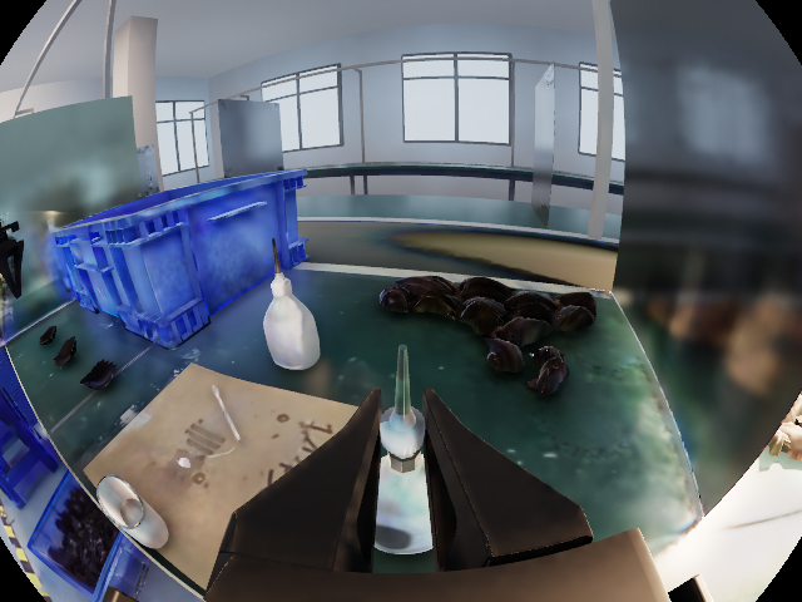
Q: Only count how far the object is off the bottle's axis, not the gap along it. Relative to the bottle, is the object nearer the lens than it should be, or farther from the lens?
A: Farther
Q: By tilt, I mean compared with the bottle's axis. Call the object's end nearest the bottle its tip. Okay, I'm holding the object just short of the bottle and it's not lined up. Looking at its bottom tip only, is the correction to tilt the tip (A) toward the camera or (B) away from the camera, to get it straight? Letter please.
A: A
